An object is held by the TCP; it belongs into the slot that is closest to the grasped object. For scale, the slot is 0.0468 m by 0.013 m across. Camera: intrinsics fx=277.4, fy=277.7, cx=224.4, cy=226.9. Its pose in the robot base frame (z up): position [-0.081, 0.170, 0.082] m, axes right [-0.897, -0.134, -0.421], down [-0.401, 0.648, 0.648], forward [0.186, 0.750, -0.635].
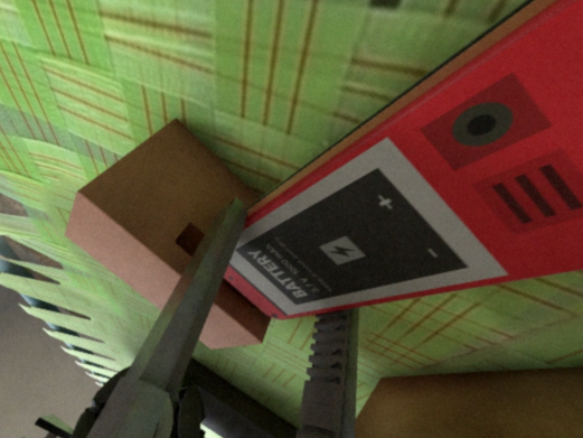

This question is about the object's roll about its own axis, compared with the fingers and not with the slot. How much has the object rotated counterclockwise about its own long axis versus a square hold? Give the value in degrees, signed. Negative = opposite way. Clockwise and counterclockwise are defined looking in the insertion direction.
-8.9

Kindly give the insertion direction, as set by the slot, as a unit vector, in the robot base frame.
[0.47, 0.88, 0.00]

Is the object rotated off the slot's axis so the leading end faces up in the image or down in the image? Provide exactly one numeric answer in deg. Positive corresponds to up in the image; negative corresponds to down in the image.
+0.3

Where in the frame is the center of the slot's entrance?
(223, 266)

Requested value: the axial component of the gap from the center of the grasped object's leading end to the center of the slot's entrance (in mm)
2.2 mm

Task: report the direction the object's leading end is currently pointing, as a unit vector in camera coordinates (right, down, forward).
[-0.51, 0.37, 0.78]

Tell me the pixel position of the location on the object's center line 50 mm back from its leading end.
(335, 240)

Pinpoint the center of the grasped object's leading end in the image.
(241, 278)

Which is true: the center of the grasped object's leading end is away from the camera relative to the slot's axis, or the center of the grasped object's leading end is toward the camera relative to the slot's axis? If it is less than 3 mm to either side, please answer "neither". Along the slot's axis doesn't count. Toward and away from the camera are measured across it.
Away

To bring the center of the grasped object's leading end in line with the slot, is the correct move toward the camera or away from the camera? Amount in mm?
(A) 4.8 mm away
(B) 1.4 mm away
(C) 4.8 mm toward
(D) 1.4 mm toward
C

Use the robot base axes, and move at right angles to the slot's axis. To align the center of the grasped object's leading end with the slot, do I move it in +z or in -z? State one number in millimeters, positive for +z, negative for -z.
0.0

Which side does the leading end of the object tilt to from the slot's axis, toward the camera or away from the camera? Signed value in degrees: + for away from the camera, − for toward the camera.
+2.2

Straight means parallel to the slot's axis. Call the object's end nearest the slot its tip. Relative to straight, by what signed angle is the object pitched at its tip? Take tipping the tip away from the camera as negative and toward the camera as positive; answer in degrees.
-2.2°

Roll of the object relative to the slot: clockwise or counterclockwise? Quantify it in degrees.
Clockwise, 1.3°

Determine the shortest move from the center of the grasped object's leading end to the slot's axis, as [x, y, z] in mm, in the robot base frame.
[8.4, -4.5, 0.0]

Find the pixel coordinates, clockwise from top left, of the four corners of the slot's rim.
(190, 221), (265, 287), (255, 311), (174, 241)

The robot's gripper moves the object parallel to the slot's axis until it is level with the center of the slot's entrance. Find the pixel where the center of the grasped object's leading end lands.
(238, 280)
